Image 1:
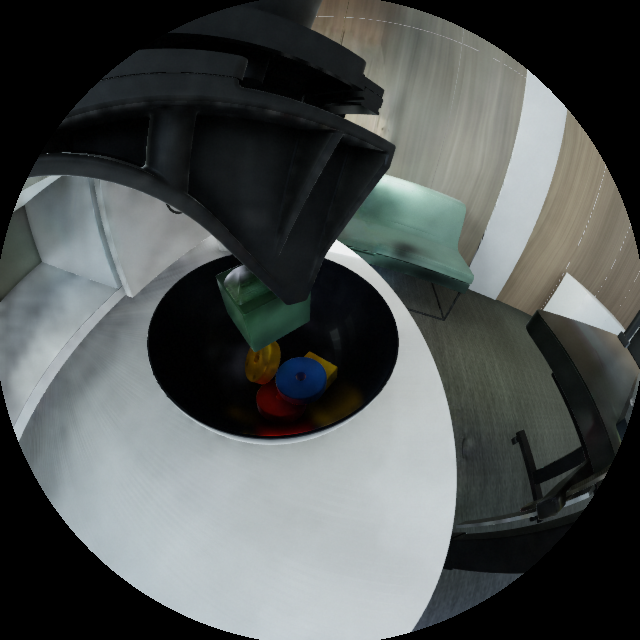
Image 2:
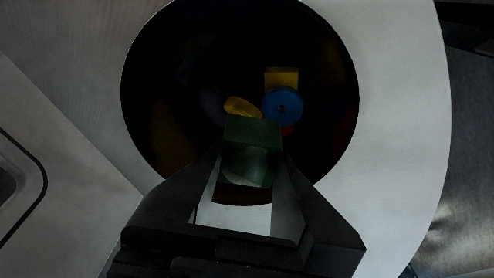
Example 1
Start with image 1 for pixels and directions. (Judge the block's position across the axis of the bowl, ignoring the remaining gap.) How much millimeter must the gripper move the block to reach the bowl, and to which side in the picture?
3 mm to the right
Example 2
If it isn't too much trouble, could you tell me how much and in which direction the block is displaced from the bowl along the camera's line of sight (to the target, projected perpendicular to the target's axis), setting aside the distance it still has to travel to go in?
14 mm toward the camera
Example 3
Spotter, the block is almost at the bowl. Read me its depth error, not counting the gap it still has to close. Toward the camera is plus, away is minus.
+14 mm
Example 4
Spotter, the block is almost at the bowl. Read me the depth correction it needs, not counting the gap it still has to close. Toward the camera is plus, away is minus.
-14 mm
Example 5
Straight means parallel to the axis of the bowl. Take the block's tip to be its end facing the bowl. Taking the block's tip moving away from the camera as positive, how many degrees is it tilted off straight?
5°
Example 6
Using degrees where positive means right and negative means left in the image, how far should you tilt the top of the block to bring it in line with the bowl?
6°
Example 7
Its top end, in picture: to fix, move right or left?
right
